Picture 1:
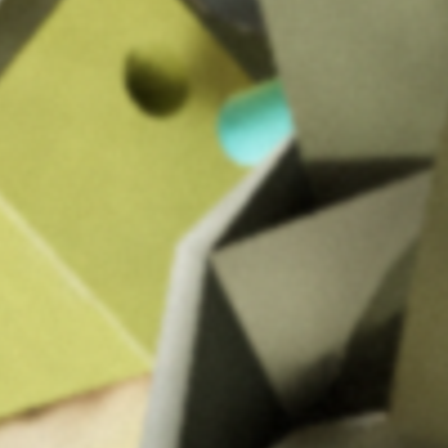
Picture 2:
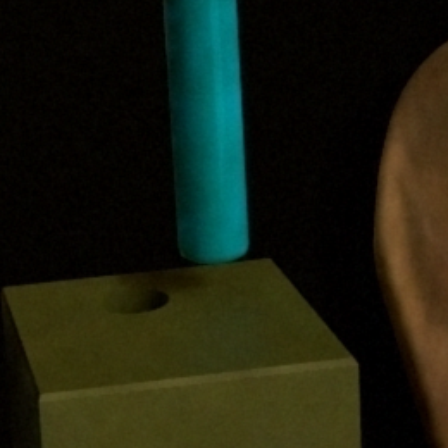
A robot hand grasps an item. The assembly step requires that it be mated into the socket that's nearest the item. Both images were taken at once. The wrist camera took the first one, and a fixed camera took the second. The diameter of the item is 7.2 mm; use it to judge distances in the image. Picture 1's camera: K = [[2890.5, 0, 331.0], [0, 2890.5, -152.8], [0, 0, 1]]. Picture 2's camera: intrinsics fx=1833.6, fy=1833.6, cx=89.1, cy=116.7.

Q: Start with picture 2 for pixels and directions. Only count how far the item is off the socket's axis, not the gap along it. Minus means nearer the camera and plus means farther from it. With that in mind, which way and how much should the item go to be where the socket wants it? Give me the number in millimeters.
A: -2.3 mm
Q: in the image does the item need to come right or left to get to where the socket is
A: left
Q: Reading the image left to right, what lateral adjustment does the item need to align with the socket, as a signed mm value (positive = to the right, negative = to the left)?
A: -8.7 mm
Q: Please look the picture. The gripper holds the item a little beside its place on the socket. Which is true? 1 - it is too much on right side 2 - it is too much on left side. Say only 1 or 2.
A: 1
